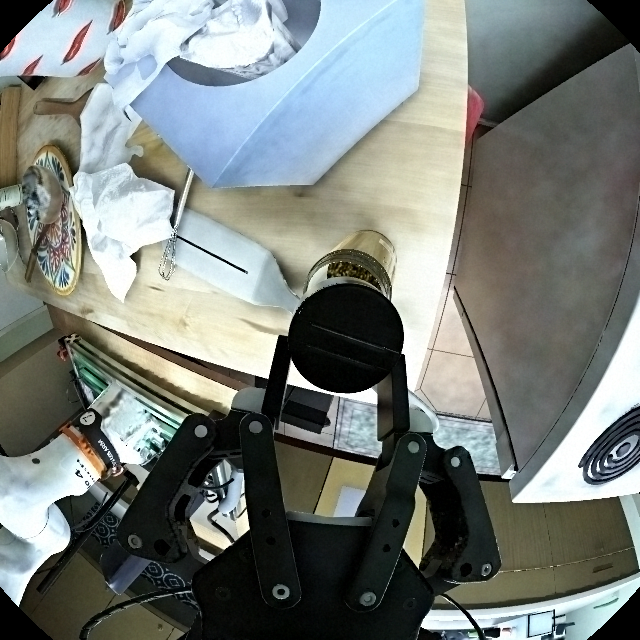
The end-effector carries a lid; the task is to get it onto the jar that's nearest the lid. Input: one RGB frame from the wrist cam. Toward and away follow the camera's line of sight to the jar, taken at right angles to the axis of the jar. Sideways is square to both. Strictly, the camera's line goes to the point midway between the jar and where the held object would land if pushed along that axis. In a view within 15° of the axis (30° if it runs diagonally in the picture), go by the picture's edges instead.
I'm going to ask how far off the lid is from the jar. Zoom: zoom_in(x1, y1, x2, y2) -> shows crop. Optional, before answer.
zoom_in(250, 220, 440, 410)
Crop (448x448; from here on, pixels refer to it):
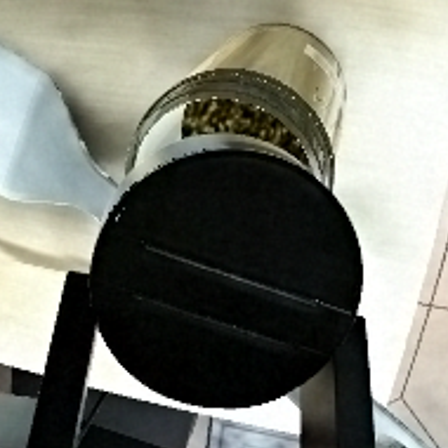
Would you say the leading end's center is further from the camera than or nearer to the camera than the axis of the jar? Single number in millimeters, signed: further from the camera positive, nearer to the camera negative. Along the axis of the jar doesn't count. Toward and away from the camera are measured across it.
+7.1
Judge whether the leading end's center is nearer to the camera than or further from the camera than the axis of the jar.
further
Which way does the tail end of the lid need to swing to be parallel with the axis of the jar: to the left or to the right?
left
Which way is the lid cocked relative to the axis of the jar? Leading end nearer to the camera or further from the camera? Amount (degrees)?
further, 16 deg
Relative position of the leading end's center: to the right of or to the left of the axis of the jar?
right
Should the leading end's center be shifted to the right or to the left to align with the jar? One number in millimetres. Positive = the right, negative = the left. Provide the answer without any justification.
-5.8
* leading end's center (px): (219, 255)
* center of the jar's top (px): (221, 190)
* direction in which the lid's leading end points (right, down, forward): [-0.01, -0.27, 0.96]
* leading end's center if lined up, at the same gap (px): (207, 214)
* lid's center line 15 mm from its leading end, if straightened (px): (202, 292)
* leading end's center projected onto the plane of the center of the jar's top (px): (231, 229)
